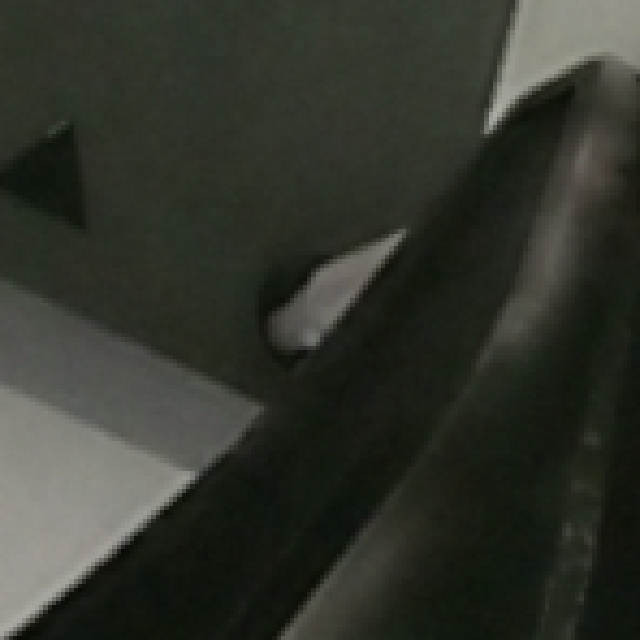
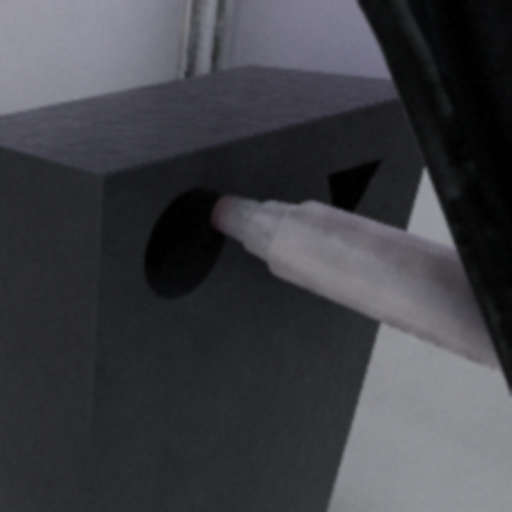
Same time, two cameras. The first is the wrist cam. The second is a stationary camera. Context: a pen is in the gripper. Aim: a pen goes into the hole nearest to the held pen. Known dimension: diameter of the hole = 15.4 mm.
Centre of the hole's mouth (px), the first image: (315, 316)
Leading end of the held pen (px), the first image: (279, 333)
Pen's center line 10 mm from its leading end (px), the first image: (329, 313)
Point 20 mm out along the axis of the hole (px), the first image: (414, 280)
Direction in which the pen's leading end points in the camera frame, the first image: [-0.55, 0.29, 0.78]
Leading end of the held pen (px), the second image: (217, 209)
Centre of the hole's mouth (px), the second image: (186, 245)
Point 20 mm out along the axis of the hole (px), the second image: (315, 290)
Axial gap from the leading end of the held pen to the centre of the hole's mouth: 1.0 mm
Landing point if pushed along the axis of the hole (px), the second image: (212, 207)
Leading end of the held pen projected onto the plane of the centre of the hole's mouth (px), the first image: (275, 334)
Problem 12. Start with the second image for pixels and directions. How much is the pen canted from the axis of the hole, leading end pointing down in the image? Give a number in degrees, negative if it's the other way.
-4
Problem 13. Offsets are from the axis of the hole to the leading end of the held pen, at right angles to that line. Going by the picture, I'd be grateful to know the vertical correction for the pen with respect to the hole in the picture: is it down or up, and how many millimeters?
Down, 5.6 mm
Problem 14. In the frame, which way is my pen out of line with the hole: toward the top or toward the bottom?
top
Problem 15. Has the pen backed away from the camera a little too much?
Yes
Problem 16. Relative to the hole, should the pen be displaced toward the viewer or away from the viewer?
Toward the viewer
